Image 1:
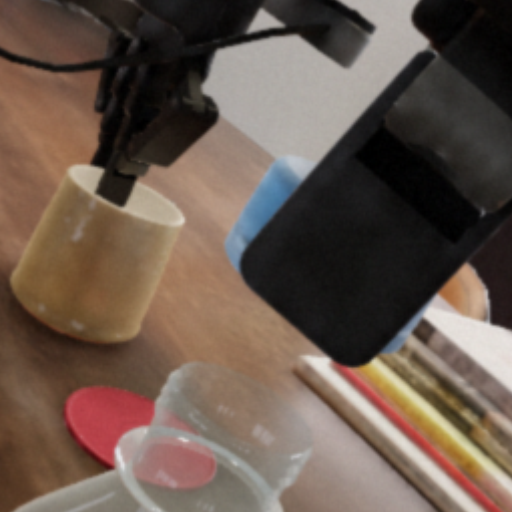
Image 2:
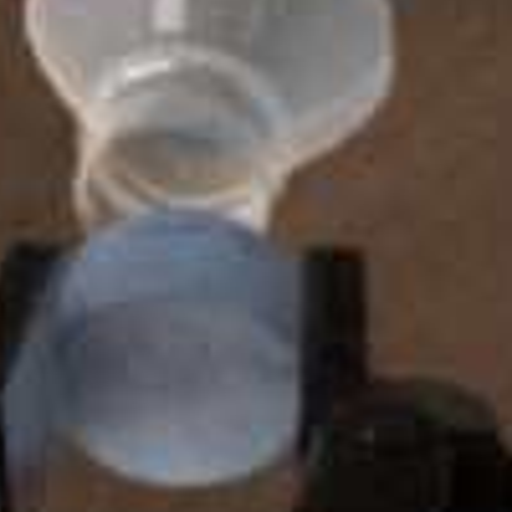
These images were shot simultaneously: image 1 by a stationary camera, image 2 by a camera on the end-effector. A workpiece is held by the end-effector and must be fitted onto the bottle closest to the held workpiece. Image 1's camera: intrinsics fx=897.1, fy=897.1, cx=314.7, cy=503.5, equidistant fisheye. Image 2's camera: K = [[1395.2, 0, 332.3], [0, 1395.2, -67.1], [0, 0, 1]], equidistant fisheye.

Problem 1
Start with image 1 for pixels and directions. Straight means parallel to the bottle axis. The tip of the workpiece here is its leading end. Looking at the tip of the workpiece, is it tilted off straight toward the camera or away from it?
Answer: Away
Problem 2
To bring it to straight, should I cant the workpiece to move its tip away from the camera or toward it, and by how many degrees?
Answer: Tip toward the camera, 2°
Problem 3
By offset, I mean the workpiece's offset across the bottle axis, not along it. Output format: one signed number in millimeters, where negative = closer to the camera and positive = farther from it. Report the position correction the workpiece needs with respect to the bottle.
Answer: 4.8
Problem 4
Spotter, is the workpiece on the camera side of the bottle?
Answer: Yes
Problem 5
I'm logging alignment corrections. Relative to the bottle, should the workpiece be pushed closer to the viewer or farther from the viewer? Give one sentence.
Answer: It should be pushed farther from the viewer.
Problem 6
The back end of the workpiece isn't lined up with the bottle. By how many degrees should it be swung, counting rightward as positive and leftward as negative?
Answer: -2°
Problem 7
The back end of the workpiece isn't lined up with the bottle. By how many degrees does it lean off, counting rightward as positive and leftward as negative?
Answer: +2°
